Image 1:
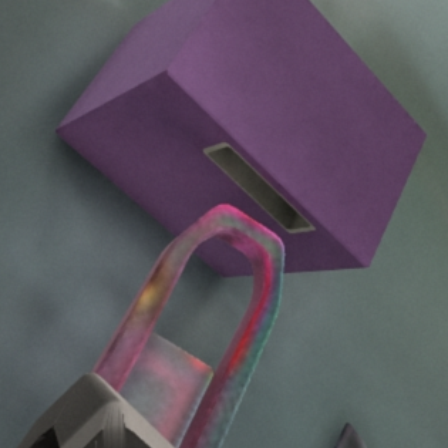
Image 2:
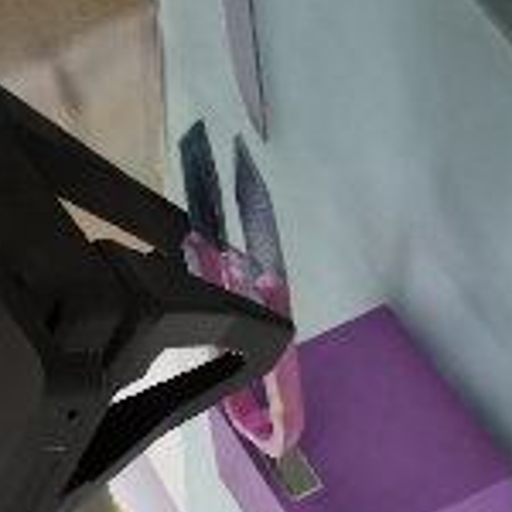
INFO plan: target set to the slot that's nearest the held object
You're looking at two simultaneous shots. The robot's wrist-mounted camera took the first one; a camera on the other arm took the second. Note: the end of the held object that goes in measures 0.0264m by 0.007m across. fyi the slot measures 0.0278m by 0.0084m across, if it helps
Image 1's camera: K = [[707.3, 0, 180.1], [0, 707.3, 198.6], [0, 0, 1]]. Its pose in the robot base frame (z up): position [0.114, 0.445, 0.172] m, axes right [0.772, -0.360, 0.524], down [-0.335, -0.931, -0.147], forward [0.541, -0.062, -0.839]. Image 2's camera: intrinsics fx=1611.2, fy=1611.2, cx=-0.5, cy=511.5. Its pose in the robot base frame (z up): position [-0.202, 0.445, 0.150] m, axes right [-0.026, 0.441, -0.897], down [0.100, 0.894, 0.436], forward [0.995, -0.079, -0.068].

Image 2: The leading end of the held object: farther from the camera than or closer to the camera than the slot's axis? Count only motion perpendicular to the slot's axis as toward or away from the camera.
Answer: Closer

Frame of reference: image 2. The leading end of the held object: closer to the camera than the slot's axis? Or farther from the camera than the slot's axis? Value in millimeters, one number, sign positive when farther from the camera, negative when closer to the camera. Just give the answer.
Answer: -1.7

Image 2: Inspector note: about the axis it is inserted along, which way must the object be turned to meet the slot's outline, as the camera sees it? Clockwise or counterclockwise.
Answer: clockwise

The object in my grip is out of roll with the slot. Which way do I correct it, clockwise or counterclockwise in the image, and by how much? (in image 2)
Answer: Clockwise, by 16°.

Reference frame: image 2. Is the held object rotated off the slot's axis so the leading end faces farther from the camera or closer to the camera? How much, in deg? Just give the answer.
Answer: 1° closer

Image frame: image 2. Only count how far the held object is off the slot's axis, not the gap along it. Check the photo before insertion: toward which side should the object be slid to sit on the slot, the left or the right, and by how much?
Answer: The right, 3.3 mm

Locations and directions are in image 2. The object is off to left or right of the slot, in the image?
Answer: Left

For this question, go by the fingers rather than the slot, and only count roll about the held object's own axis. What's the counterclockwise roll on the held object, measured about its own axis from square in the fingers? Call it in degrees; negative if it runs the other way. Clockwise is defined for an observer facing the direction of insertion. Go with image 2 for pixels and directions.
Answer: 12

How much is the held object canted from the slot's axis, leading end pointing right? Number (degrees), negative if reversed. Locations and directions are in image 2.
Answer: 2

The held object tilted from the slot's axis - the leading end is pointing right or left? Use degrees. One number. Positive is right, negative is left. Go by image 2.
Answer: 2
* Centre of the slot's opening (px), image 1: x=259, y=190
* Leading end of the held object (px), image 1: x=248, y=224
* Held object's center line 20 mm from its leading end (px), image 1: x=208, y=304
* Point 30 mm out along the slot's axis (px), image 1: x=197, y=302
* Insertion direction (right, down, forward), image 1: [0.47, -0.77, 0.43]
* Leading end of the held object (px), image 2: x=265, y=436
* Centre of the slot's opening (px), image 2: x=280, y=453
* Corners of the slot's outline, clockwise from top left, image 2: x=241, y=423, x=269, y=410, x=320, y=484, x=290, y=498
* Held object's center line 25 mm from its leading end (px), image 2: x=254, y=375
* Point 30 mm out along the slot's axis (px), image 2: x=272, y=382
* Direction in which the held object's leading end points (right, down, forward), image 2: [0.23, 0.56, 0.80]
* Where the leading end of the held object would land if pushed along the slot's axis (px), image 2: x=268, y=460
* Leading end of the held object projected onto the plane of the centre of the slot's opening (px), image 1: x=269, y=186

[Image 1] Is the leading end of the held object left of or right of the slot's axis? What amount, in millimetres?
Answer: 1.5 mm right
